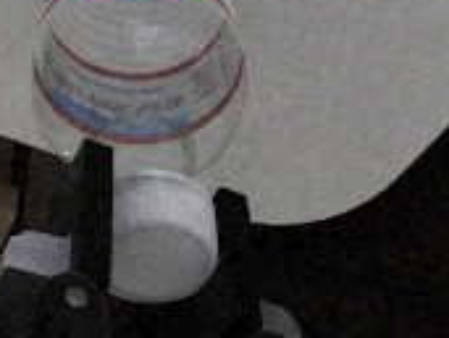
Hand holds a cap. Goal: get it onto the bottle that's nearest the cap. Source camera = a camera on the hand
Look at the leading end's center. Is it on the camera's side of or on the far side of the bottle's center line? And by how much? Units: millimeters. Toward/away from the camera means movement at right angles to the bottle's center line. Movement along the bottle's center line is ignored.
camera's side, 7.1 mm

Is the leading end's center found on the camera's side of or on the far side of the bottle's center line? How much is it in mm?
camera's side, 7.1 mm

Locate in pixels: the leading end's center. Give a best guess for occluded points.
[150, 215]

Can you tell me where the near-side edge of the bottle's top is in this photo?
[137, 114]

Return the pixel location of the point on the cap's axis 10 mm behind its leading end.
[151, 248]

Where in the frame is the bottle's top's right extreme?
[197, 158]

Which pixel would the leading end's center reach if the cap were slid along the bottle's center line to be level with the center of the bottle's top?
[148, 138]

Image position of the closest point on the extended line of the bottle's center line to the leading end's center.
[140, 236]
